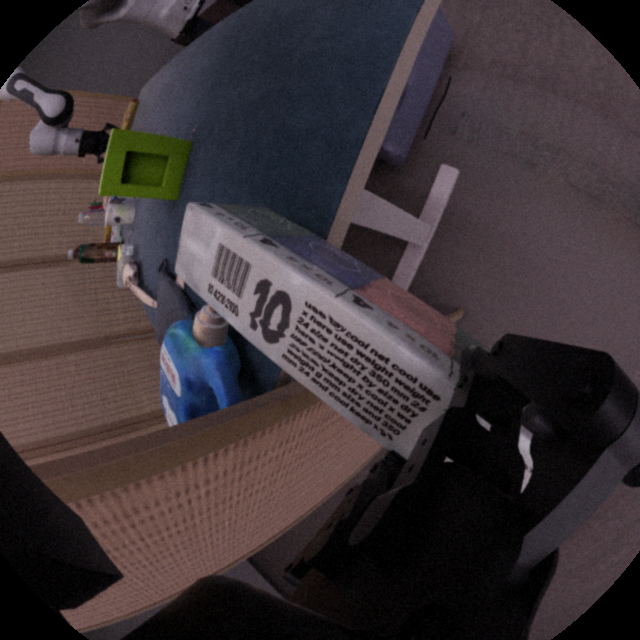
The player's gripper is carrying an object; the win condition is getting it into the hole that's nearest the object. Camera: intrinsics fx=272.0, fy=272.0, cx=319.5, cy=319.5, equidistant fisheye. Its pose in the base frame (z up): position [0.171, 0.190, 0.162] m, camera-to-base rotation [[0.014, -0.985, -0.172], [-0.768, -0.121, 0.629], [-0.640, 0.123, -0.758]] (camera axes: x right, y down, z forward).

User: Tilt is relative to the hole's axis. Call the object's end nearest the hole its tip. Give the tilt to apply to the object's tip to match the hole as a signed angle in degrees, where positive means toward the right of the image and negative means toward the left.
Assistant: +9°
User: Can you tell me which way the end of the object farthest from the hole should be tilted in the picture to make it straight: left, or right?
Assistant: Left
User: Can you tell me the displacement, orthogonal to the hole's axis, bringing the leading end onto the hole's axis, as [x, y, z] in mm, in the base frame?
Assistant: [18.7, -8.7, 3.3]
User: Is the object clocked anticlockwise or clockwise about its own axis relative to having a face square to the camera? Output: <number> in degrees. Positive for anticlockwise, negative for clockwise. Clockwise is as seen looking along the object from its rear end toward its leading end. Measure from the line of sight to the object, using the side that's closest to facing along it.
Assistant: 26
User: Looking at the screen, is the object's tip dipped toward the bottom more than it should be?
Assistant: No
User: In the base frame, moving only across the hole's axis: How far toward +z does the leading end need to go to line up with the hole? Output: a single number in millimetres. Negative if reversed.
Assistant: 3.3
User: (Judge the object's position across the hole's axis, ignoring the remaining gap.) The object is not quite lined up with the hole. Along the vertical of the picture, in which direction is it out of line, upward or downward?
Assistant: Downward
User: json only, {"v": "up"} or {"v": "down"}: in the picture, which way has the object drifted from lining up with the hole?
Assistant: {"v": "down"}
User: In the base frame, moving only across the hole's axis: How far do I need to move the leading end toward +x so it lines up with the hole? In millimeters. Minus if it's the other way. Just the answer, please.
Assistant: 18.7
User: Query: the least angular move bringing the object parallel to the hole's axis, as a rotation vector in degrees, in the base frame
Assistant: [-12, 6, 5]
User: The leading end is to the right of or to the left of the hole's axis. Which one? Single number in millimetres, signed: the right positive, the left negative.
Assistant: -6.7
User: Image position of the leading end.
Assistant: x=220, y=234
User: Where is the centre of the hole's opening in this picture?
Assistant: x=145, y=169
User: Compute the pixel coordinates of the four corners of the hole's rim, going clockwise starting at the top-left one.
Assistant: x=126, y=150, x=172, y=156, x=164, y=187, x=119, y=184
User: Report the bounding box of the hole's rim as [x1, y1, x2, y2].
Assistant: [119, 150, 172, 187]
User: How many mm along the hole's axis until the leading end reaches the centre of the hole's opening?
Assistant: Unclear from nearly end-on: about 249 to 297 mm. A look from the side would help.
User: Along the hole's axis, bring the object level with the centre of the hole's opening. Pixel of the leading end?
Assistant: x=145, y=182
